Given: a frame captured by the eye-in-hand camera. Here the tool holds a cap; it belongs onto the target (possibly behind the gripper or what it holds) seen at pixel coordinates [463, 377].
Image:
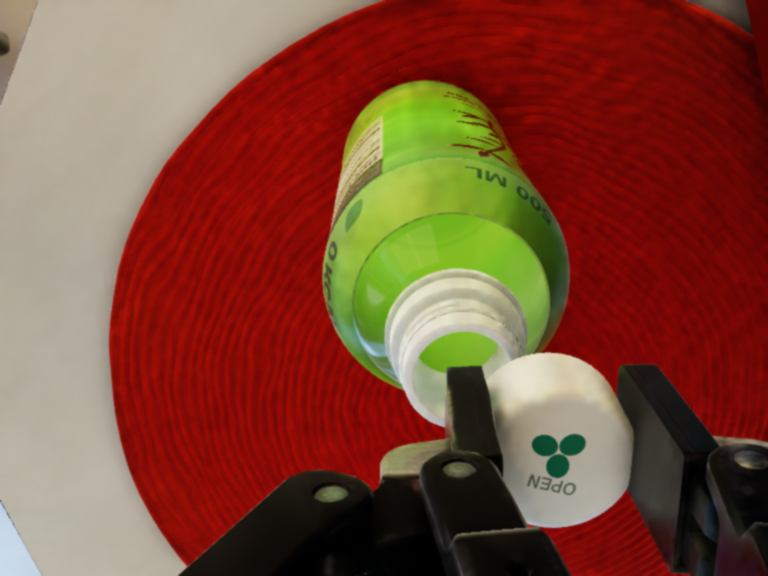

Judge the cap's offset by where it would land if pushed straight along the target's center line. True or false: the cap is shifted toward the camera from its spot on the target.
False
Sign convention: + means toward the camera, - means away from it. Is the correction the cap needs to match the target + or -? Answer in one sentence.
The correction is +.
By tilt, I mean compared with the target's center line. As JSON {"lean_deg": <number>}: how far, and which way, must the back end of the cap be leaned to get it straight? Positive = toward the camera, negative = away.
{"lean_deg": -2}
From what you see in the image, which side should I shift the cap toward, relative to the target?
The left
